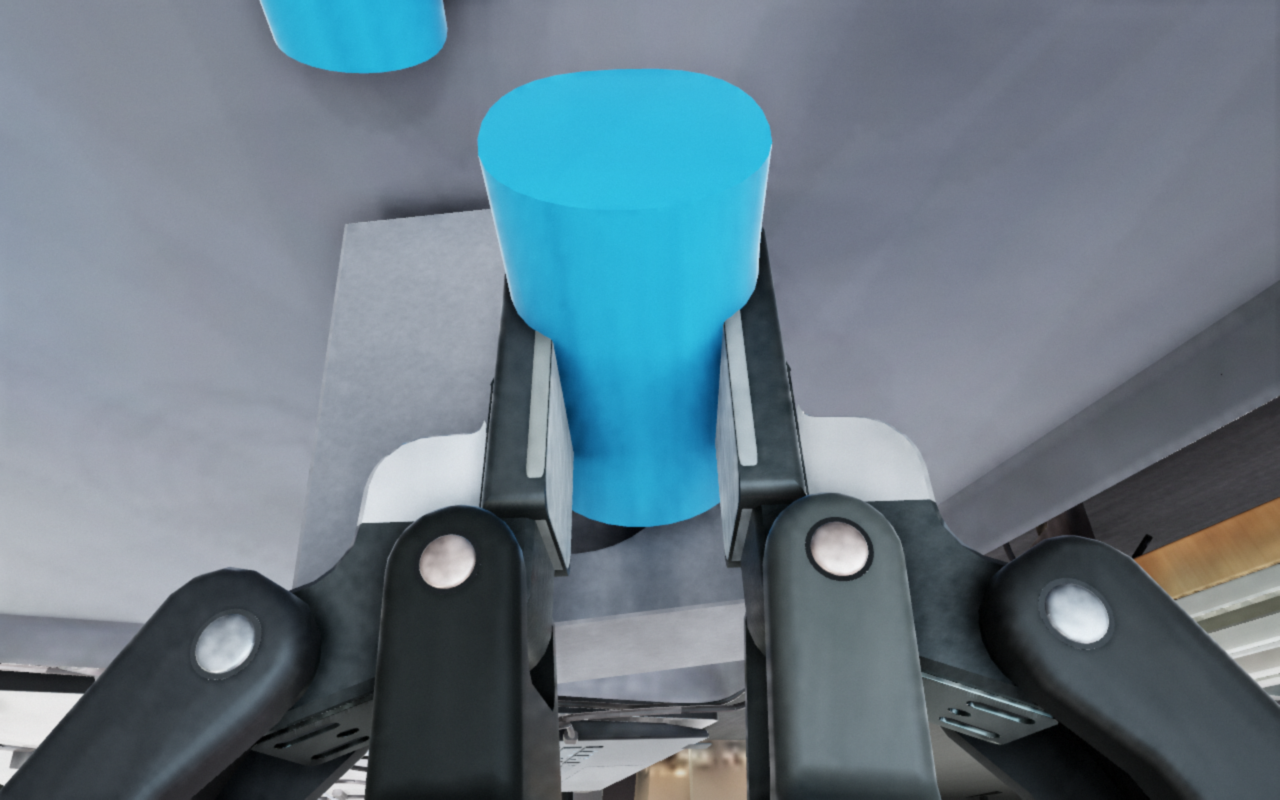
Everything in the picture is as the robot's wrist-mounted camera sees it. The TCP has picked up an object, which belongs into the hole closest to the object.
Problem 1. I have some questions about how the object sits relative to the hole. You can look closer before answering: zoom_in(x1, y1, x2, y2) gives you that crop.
zoom_in(280, 0, 1050, 770)
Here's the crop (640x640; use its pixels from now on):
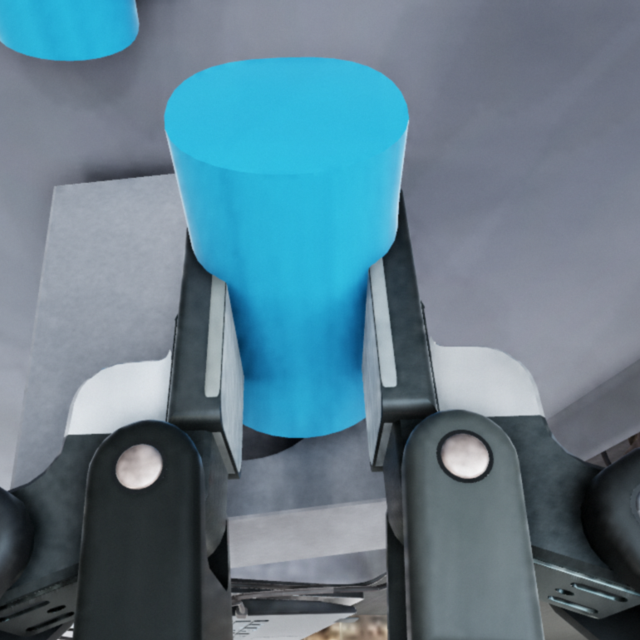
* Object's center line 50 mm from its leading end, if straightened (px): [289, 182]
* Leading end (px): [302, 380]
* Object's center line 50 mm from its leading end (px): [299, 161]
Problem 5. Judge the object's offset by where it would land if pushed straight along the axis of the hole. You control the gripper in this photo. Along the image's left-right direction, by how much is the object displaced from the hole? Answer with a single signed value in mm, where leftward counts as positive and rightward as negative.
-11.7 mm
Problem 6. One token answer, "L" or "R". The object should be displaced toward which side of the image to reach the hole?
L
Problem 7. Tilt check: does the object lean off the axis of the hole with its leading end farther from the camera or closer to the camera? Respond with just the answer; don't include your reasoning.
Closer
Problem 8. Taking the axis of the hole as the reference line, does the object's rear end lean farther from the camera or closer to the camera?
Farther
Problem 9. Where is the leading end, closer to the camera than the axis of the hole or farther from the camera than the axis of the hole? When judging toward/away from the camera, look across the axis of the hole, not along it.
Closer
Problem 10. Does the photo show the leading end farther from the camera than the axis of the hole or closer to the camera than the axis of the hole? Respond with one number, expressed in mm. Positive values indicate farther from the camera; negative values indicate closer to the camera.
-3.3
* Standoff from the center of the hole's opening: 12.1 mm
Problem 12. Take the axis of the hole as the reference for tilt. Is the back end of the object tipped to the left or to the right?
right
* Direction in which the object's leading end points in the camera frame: [0.01, 0.61, 0.79]
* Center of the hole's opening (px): [245, 403]
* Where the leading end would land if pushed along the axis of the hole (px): [303, 408]
